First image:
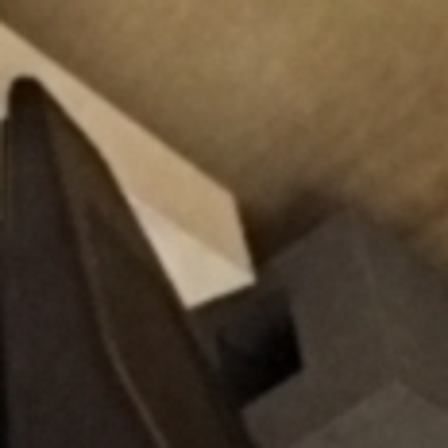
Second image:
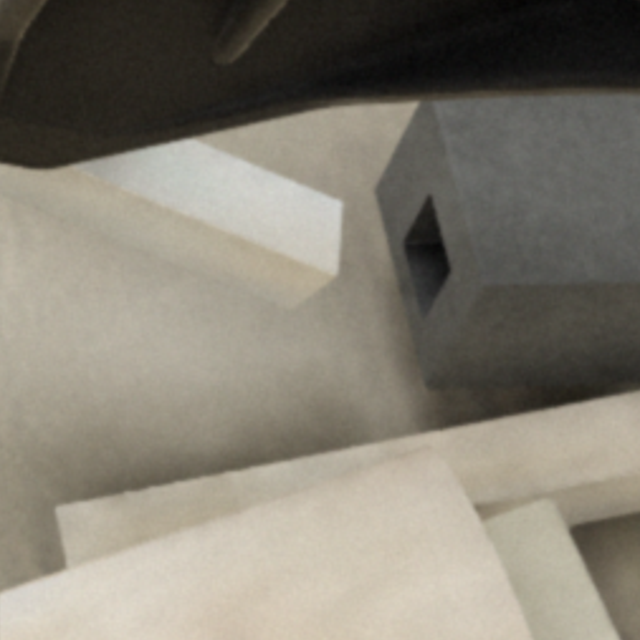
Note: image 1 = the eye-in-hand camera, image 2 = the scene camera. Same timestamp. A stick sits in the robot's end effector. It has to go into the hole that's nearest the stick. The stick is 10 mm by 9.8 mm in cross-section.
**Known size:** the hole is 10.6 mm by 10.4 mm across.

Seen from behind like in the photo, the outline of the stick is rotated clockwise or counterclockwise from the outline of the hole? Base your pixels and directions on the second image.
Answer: clockwise

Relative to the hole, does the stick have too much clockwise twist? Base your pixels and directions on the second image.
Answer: Yes.

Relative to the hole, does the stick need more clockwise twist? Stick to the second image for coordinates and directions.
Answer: No.

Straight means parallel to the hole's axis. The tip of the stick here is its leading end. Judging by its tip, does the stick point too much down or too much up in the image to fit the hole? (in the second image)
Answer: down

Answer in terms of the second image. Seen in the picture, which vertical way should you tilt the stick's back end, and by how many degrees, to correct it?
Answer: Down, 21.0°

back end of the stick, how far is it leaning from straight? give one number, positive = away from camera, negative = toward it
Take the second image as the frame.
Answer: -8.3°

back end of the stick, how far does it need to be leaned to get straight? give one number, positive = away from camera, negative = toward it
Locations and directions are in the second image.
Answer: +8.3°

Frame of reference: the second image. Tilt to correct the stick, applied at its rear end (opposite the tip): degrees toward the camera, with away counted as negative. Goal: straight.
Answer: -8.3°

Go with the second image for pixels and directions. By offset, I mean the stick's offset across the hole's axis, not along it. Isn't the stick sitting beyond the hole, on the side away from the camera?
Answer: Yes

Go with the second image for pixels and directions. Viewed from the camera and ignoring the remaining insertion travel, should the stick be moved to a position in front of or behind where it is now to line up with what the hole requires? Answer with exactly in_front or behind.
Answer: in_front

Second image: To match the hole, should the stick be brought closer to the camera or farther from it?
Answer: Closer
